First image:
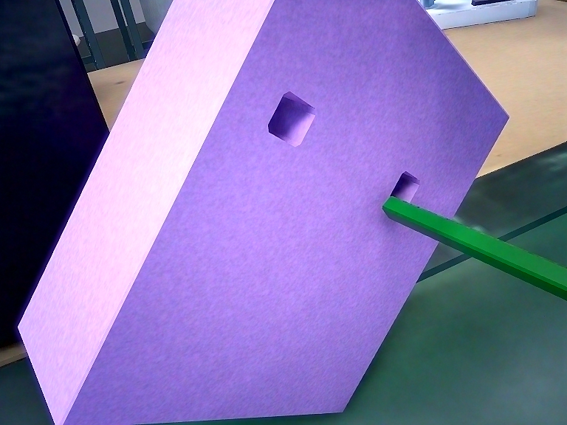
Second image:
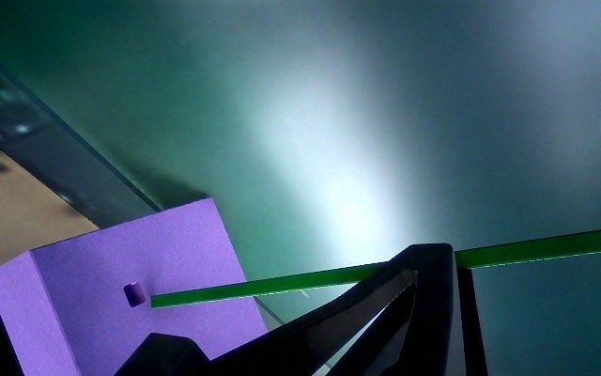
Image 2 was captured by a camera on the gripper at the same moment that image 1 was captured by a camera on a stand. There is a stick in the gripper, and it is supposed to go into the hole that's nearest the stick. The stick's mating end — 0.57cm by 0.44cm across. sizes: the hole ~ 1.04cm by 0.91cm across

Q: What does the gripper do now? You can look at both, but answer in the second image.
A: Tilt the stick's back end 8° up in the image and 2° away from the camera, pivoting on its leading end. Twist it 19° counterclockwise, as seen from its back end. Move the stick 6 mm up in the image and 7 mm toward the camera. Then push it straight in.
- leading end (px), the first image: [390, 207]
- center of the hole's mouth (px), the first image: [405, 190]
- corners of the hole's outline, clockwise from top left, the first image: [404, 169], [421, 181], [405, 209], [387, 199]
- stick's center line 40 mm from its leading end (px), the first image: [530, 268]
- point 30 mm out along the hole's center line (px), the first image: [504, 236]
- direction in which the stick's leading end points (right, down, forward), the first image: [-0.53, -0.31, 0.79]
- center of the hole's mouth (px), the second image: [134, 294]
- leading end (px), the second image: [154, 302]
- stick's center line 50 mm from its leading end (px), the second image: [235, 290]
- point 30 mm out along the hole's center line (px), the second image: [179, 277]
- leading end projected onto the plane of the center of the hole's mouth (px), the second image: [150, 303]
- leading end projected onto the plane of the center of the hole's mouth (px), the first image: [382, 202]
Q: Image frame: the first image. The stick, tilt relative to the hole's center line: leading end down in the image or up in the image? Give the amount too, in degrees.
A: down, 3°
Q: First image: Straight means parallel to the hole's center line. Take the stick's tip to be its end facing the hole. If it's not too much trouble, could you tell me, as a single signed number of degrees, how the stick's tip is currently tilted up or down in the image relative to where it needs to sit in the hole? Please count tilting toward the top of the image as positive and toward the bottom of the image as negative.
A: -3°
